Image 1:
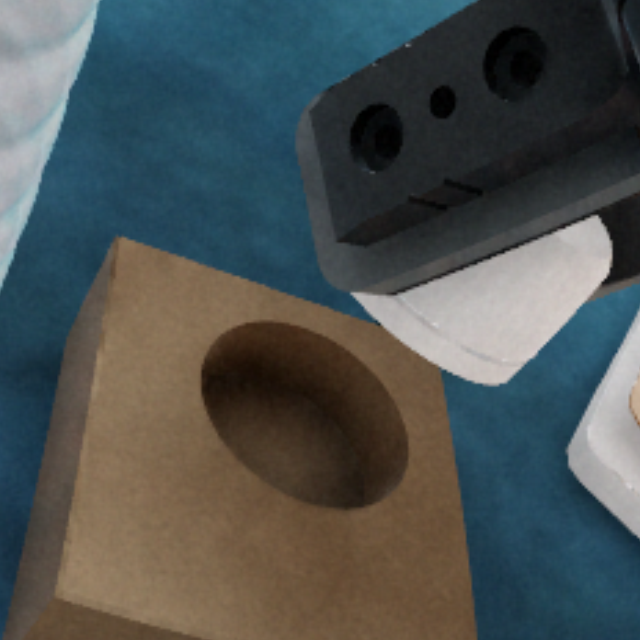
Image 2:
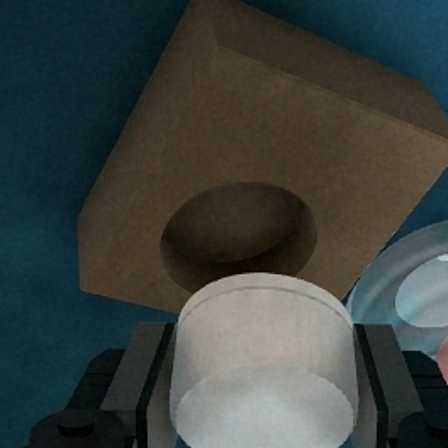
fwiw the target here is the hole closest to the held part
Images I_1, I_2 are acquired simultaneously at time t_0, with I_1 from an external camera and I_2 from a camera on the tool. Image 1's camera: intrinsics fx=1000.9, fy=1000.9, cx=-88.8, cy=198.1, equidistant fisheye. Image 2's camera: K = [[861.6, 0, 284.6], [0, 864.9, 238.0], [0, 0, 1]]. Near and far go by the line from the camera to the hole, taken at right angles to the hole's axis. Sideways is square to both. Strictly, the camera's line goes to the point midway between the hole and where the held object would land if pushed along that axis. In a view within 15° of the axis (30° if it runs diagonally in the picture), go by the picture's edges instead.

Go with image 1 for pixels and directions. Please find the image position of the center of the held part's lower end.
[414, 289]
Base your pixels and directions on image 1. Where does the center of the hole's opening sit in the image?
[308, 410]
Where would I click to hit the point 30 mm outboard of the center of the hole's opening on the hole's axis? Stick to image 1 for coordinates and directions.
[420, 256]
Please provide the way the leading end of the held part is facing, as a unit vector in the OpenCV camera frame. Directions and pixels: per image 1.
[-0.39, 0.72, 0.57]
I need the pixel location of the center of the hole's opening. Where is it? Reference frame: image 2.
[240, 243]
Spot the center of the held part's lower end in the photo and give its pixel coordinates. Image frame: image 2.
[265, 330]
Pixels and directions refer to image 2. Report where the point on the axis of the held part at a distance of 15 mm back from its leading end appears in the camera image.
[264, 395]
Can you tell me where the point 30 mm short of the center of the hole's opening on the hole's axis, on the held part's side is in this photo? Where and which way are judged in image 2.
[267, 352]
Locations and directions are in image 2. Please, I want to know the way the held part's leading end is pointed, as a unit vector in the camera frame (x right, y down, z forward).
[-0.01, -0.67, 0.74]
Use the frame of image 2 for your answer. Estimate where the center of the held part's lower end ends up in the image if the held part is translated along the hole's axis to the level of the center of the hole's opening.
[241, 235]
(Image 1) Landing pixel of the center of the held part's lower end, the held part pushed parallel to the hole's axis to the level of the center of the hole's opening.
[314, 423]
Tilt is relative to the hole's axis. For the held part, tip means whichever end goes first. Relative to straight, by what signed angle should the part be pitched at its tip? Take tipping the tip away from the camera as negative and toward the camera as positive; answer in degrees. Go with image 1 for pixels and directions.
-9°
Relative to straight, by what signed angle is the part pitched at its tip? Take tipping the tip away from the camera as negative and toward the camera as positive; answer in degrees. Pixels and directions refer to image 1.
+9°
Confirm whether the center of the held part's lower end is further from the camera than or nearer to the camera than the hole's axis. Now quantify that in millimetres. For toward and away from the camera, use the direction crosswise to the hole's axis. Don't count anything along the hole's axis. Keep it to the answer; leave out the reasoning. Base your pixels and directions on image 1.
1.4 mm nearer
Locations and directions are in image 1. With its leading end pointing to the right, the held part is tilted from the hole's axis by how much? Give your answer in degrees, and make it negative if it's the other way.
-6
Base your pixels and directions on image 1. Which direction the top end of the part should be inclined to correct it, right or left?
It should be inclined to the left.
